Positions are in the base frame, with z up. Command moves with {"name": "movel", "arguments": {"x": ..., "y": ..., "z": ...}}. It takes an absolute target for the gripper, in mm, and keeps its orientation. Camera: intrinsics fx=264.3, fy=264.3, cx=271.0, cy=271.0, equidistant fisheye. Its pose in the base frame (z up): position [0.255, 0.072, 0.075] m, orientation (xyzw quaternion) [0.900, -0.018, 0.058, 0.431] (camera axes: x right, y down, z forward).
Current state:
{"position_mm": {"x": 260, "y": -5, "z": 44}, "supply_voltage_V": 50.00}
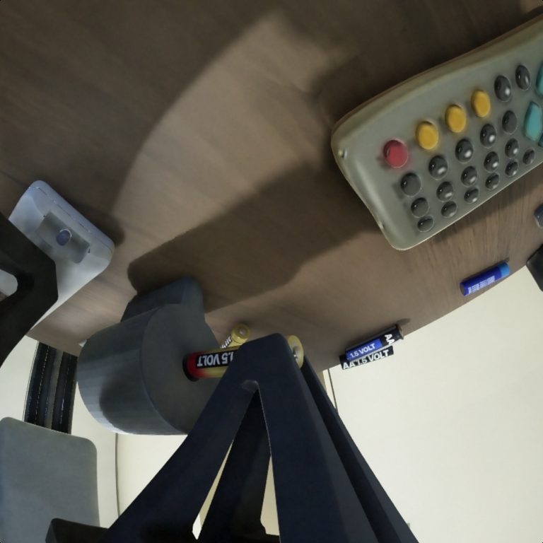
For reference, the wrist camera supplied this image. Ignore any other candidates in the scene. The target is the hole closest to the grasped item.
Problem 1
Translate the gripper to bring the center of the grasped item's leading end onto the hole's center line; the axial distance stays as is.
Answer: {"name": "movel", "arguments": {"x": 259, "y": -4, "z": 45}}
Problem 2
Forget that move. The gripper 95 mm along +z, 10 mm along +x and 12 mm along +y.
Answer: {"name": "movel", "arguments": {"x": 270, "y": 7, "z": 139}}
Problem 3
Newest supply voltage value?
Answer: 50.00 V
